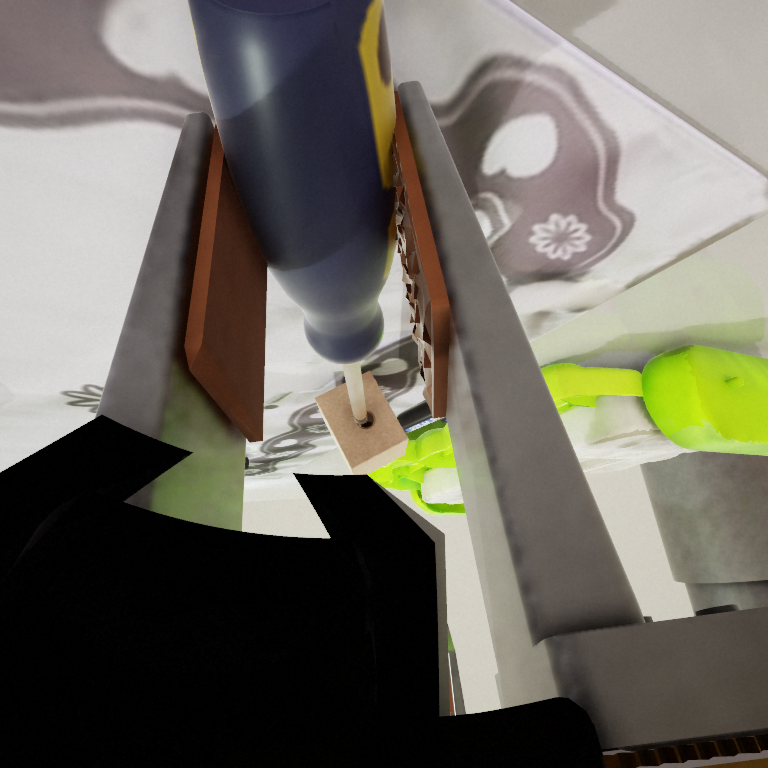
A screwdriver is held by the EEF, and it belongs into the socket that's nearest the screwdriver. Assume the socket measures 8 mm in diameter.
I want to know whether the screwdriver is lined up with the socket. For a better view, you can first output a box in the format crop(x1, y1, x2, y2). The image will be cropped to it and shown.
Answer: crop(300, 380, 400, 480)
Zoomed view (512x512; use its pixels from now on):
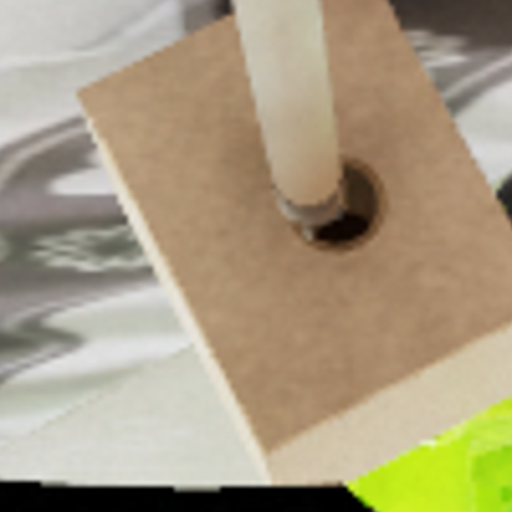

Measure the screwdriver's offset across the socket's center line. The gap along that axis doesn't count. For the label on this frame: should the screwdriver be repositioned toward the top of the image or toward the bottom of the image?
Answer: Top

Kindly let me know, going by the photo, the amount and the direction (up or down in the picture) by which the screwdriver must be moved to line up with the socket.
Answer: Up, 1.9 mm

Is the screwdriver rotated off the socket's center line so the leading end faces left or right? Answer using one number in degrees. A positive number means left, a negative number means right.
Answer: -0.6

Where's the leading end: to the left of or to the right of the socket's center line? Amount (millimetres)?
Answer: 2.0 mm left

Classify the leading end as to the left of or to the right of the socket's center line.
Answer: Left
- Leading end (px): (315, 221)
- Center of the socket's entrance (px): (336, 203)
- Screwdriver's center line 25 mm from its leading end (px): (302, 148)
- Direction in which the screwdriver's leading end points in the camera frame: [0.00, 0.33, 0.95]
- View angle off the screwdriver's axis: 14.9 deg
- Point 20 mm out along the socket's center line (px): (330, 145)
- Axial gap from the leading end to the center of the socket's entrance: 0.7 mm
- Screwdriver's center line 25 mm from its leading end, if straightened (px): (305, 148)
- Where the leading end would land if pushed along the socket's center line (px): (315, 223)
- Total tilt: 0.6 deg
